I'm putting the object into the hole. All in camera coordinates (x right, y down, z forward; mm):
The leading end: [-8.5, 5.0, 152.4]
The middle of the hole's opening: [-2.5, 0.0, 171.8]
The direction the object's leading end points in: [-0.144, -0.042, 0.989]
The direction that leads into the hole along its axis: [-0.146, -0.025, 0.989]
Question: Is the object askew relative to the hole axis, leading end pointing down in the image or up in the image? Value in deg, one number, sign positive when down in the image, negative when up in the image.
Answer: -1
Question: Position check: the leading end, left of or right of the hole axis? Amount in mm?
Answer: 8.8 mm left
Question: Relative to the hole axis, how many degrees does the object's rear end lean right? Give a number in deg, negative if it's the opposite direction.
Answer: 0
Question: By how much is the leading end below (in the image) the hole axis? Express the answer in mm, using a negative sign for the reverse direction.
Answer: 4.5
